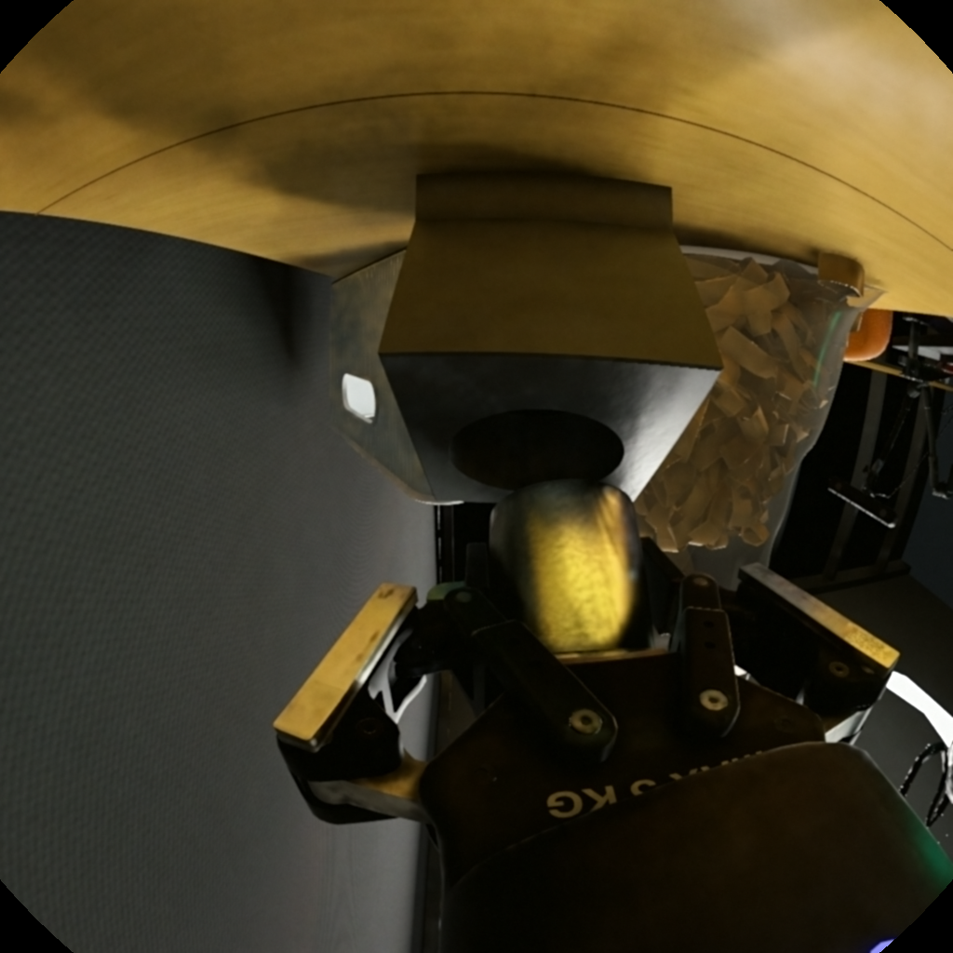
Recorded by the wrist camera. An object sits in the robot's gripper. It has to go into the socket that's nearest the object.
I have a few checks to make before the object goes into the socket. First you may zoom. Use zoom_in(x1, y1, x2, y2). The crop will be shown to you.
zoom_in(410, 330, 770, 690)
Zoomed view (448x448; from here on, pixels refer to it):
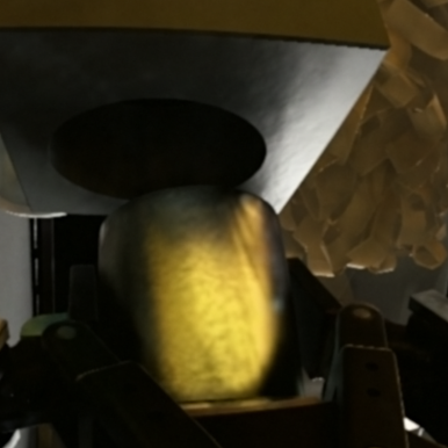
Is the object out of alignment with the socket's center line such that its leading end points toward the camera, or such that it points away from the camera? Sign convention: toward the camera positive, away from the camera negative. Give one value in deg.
-4
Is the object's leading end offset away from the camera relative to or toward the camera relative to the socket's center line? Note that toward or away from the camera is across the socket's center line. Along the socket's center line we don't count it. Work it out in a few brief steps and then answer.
Leading end at [189, 224], socket at [157, 159]
Gap along the axis ≈ 7.8 mm
Pushed straight in, it lands at [189, 202]
Its miss has a component of 42.2 px away from the camera
Scale that way ≈ 1.39 px/mm
Offset = 42.2 / 1.39 = 30.4 mm
Answer: away
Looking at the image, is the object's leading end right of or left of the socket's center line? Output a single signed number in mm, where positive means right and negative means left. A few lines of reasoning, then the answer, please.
Leading end at [189, 224], socket at [157, 159]
Gap along the axis ≈ 7.8 mm
Pushed straight in, it lands at [189, 202]
Its miss has a component of 31.2 px right
Scale that way ≈ 3.37 px/mm
Offset = 31.2 / 3.37 = 9.3 mm
Answer: +9.3
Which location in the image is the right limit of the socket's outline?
[267, 158]
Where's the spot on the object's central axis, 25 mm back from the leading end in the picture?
[194, 301]
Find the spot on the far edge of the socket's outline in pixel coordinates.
[160, 202]
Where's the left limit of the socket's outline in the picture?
[48, 161]
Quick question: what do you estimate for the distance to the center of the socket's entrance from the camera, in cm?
14.6 cm
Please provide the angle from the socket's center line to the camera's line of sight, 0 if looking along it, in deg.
63
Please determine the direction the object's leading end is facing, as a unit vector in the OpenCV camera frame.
[0.01, -0.88, 0.48]
